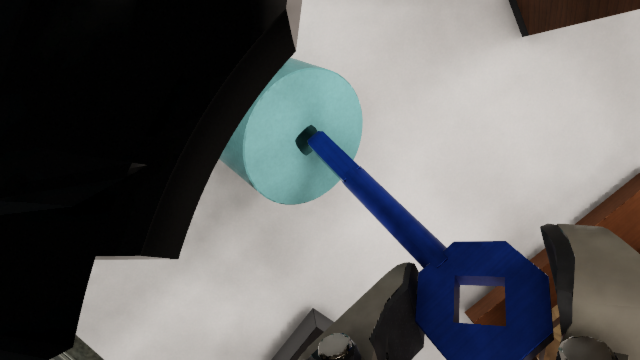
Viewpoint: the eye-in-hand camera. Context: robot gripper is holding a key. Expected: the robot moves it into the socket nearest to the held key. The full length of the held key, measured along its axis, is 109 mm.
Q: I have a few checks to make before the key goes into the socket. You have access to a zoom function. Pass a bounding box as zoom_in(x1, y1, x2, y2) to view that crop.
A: zoom_in(280, 90, 380, 190)
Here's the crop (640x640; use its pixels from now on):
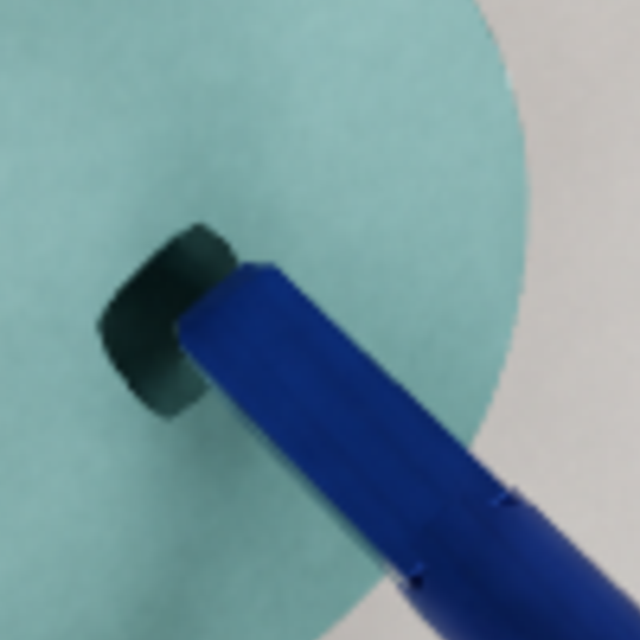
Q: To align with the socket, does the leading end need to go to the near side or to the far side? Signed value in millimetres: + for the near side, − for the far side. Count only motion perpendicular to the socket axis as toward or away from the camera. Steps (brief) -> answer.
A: Leading end at [228, 316], socket at [183, 322]
Gap along the axis ≈ 3.2 mm
Pushed straight in, it lands at [201, 302]
Its miss has a component of 7.0 px to the far side
Scale that way ≈ 11.81 px/mm
Offset = 7.0 / 11.81 = 0.6 mm
Answer: 0.6
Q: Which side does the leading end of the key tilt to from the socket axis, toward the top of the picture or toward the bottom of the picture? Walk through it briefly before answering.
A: Leading end at [228, 316]
30 mm back along its center line: [484, 571]
If it were straight, that would be at [525, 476]
The difference has a component of 103.4 px toward the bottom of the picture
At about 17.43 px/mm, that's 103.4 / 17.43 = 5.9 mm
Its rear end leans asin(5.9 / 30) = 11° that way, so its leading end points toward the top of the picture
Answer: up
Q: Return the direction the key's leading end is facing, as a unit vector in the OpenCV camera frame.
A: [-0.50, -0.55, 0.67]
